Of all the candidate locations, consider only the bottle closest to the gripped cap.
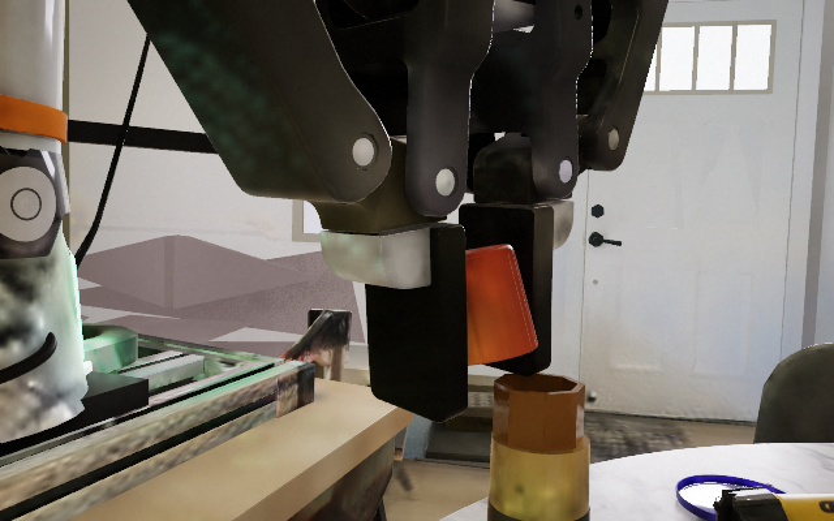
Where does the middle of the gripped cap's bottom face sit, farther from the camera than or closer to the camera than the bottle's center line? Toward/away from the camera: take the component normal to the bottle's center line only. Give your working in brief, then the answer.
Lower end at [481, 353], bottle at [538, 382]
Gap along the axis ≈ 6.4 mm
Pushed straight on, it lands at [480, 384]
Its miss has a component of 5.3 px closer to the camera
Scale that way ≈ 1.2 px/mm
Offset = 5.3 / 1.2 = 4.4 mm
So: closer

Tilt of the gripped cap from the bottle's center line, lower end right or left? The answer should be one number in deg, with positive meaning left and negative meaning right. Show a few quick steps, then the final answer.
Lower end at [481, 353]
10 mm back along its center line: [473, 306]
If it were straight, that would be at [482, 305]
The difference has a component of 9.5 px left
At about 4.88 px/mm, that's 9.5 / 4.88 = 1.9 mm
Its upper end leans asin(1.9 / 10) = 11° that way, so its lower end points right
So: -11
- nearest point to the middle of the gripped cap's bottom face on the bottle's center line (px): [539, 352]
